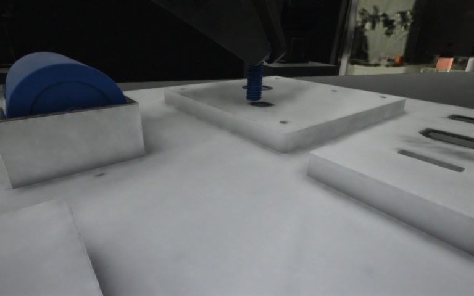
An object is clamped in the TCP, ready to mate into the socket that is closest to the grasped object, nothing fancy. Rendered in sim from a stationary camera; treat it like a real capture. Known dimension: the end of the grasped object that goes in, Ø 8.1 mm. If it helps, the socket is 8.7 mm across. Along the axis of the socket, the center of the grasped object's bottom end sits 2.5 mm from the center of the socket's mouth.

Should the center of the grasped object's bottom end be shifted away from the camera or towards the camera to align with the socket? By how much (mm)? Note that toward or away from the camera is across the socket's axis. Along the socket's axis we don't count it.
Can't tell exactly from this view: somewhere between 6.0 mm towards and 5.0 mm away. A closer look or another angle would help.

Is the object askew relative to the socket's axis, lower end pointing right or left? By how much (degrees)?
1 deg left
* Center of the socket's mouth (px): [261, 104]
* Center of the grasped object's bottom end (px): [253, 98]
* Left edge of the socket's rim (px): [253, 103]
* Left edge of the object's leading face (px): [245, 98]
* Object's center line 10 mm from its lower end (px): [254, 79]
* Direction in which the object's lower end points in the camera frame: [-0.04, 0.92, 0.38]
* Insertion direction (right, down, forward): [-0.02, 0.92, 0.39]
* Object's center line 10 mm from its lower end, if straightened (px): [254, 79]
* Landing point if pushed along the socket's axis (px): [253, 103]
